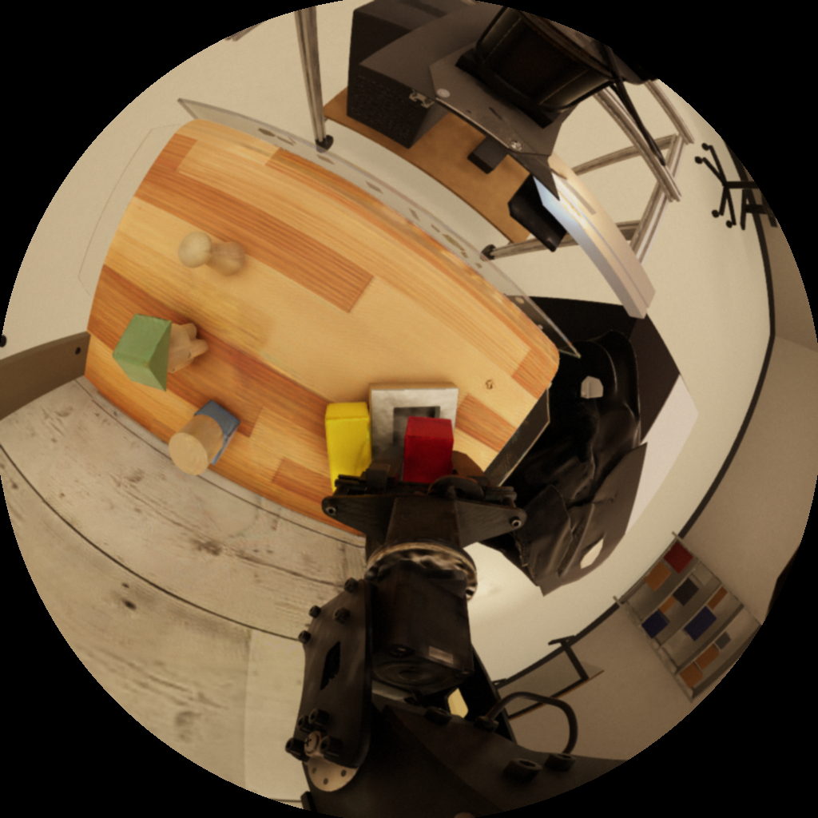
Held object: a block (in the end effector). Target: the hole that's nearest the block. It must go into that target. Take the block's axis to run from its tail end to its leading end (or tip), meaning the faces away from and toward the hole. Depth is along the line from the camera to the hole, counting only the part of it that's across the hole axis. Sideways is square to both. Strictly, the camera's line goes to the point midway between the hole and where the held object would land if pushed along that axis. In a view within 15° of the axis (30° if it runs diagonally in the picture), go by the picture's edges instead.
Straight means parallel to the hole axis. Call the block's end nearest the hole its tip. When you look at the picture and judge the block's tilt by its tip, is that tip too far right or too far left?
The tip is too far right.
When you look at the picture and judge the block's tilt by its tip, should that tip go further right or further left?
The tip should go further left.
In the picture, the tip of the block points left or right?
right
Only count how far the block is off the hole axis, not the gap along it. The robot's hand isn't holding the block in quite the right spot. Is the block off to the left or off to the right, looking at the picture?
It's off to the right.
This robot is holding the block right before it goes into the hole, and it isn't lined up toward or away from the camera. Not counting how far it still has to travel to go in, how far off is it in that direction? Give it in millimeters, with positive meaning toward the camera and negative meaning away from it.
-4.1 mm
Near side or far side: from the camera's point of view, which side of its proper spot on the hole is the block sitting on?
Far side
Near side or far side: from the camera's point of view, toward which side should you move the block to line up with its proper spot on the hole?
Near side
